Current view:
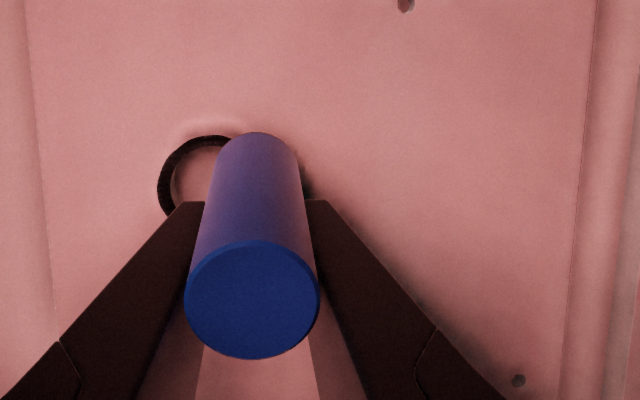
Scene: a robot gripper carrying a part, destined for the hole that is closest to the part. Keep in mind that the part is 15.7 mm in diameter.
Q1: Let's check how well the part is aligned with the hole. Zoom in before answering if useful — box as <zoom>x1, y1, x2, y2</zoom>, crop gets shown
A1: <zoom>90, 0, 440, 350</zoom>
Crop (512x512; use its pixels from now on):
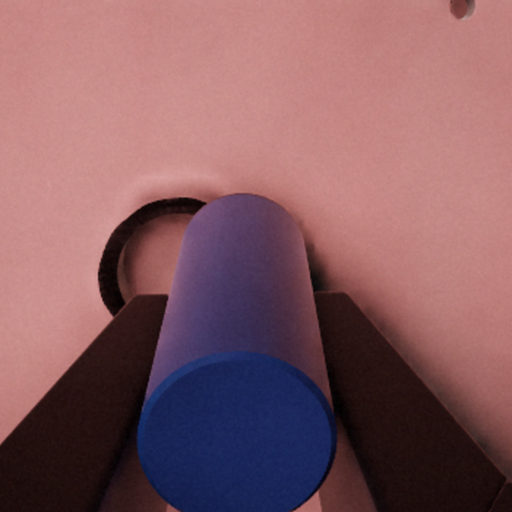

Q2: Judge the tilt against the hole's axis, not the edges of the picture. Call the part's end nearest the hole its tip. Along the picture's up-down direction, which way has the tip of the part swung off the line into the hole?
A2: Upward

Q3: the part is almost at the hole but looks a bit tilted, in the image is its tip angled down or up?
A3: its tip is angled up.

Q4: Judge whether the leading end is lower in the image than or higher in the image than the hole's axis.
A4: higher

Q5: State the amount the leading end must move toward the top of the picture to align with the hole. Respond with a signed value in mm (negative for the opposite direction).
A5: -5

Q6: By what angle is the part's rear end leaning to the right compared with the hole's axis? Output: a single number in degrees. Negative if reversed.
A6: -1

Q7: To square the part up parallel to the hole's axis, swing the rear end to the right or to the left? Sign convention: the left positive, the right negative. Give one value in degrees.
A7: -1

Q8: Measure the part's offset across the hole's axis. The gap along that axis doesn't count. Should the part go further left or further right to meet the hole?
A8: left
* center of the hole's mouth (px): [180, 275]
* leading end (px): [243, 251]
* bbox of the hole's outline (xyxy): [116, 214, 244, 335]
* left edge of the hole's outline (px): [116, 277]
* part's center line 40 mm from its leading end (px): [239, 392]
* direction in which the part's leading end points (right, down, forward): [-0.08, -0.35, 0.93]
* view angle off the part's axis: 18°
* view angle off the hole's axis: 13°

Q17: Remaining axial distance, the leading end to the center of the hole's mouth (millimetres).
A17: Unclear when looking along the axis: roughly 0 to 11 mm. A look from the side would settle it.
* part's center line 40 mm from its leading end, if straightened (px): [249, 339]
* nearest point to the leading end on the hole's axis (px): [177, 289]
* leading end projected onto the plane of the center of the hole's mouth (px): [242, 240]
